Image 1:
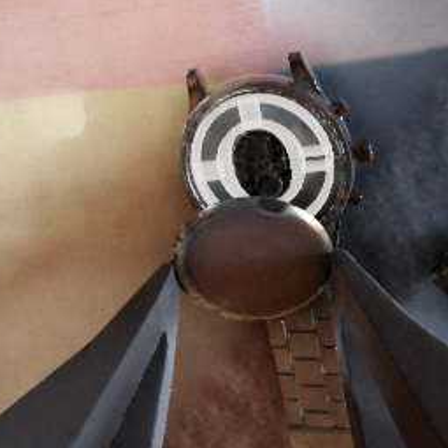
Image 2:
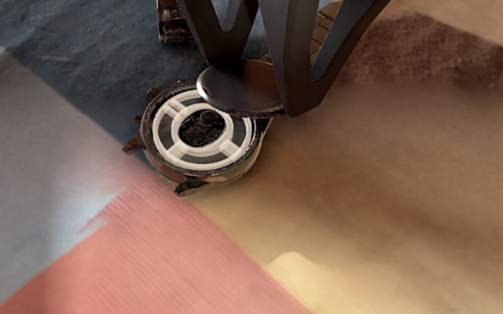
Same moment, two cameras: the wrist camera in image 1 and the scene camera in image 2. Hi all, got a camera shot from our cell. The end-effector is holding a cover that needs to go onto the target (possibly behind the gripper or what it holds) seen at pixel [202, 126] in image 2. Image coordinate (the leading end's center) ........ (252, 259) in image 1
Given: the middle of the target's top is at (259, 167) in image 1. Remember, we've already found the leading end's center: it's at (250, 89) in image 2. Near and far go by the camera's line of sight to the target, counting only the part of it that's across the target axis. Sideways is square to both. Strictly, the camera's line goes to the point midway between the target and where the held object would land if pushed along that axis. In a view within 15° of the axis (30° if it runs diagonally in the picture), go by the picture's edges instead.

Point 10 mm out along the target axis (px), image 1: (250, 184)
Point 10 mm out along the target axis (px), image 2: (202, 109)
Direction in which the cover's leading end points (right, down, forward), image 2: [-0.10, 0.78, 0.61]
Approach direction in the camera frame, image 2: [-0.06, 0.57, 0.82]
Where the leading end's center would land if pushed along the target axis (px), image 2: (248, 100)
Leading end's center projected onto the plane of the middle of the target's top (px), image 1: (257, 245)
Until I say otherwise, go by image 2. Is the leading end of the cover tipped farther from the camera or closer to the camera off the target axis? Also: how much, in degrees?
17.4 degrees closer
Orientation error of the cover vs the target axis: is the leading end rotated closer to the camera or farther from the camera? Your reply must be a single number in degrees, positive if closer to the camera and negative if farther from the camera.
+17.4
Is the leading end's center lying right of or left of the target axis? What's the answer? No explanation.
Right
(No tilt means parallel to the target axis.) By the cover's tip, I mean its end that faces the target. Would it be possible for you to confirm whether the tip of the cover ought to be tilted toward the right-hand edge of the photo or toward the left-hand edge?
It ought to be tilted toward the right-hand edge.
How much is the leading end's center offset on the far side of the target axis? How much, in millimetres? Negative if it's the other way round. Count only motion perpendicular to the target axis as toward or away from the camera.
+13.2
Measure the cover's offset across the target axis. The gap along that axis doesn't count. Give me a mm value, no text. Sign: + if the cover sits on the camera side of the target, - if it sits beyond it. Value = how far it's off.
-13.2
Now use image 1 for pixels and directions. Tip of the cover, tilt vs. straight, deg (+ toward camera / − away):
7.4°
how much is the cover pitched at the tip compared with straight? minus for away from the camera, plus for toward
+7.4°
